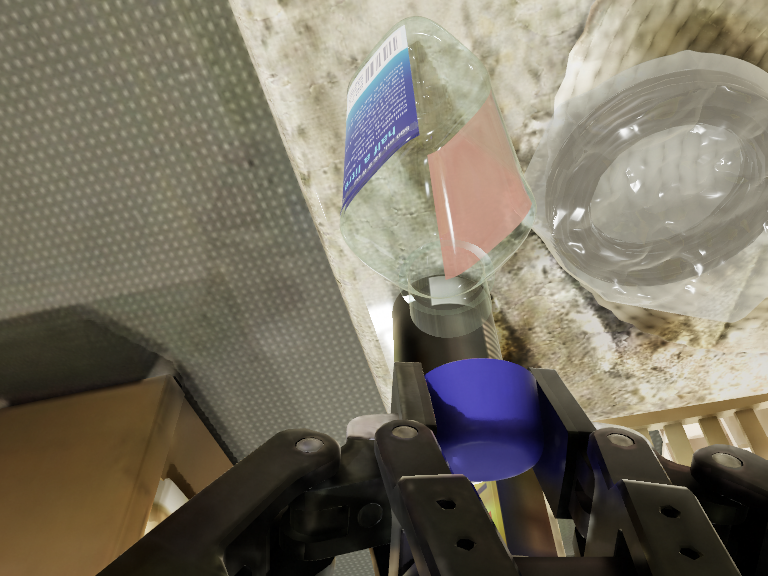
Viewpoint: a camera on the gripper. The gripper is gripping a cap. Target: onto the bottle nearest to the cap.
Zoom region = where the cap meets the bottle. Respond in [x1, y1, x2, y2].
[320, 180, 660, 520]
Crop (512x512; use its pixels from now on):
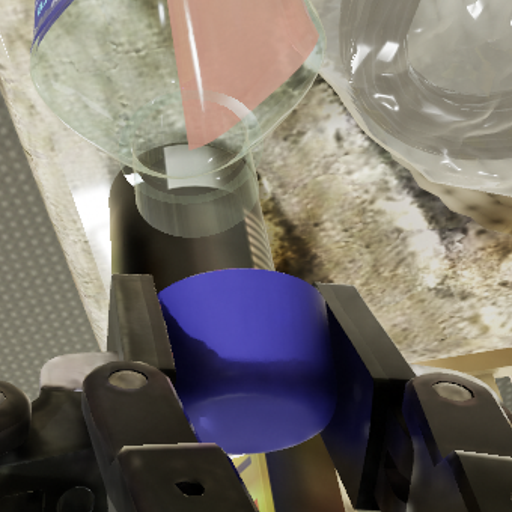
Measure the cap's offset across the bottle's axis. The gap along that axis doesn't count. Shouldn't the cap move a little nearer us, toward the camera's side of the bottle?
No
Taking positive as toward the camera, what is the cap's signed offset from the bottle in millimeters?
+5.9 mm
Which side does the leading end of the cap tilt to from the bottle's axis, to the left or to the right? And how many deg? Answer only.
Right, 3.6 degrees
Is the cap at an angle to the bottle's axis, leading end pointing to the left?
No
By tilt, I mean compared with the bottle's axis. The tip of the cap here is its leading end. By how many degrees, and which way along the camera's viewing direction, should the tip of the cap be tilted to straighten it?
9.7° away from the camera
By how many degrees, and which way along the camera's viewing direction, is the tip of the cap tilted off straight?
9.7° toward the camera
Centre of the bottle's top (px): [197, 194]
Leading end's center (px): [234, 315]
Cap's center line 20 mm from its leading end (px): [244, 425]
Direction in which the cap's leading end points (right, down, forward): [0.01, -0.78, 0.63]
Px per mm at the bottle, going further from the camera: 3.5
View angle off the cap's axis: 60.7 degrees
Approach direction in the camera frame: [-0.02, -0.66, 0.75]
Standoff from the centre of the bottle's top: 37.4 mm
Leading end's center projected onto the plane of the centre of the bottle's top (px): [210, 171]
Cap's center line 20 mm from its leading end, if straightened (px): [251, 414]
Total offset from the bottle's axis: 6.8 mm
